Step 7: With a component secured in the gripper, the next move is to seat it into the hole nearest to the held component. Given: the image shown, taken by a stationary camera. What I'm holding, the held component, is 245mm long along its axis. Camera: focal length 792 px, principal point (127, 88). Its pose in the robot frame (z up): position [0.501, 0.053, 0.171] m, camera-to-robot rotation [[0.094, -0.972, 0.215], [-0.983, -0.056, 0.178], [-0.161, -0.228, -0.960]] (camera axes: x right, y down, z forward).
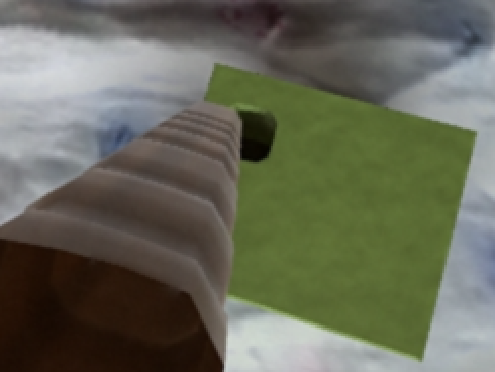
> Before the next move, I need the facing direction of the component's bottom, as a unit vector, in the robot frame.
[0.25, 0.03, -0.97]
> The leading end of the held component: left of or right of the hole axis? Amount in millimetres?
Left, 4.3 mm
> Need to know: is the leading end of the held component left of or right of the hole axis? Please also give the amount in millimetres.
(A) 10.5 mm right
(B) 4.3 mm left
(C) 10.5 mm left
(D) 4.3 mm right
B
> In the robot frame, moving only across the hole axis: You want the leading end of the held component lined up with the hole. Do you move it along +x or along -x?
+x
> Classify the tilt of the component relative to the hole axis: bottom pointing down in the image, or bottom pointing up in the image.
Up
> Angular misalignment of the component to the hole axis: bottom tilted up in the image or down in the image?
Up
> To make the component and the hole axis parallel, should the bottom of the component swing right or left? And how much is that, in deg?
Right, 1°
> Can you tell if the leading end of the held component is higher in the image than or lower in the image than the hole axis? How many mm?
Lower, 2.4 mm
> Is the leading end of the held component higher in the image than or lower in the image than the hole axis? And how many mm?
Lower, 2.4 mm
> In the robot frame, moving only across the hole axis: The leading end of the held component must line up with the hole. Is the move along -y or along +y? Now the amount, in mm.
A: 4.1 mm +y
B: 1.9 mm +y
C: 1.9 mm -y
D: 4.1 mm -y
D
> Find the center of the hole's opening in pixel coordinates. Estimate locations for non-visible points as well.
(246, 132)
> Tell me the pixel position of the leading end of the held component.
(210, 131)
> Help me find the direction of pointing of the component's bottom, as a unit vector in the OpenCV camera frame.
[0.15, -0.02, 0.99]
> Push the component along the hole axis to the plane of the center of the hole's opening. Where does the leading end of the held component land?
(216, 150)
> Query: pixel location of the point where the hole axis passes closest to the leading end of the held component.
(244, 110)
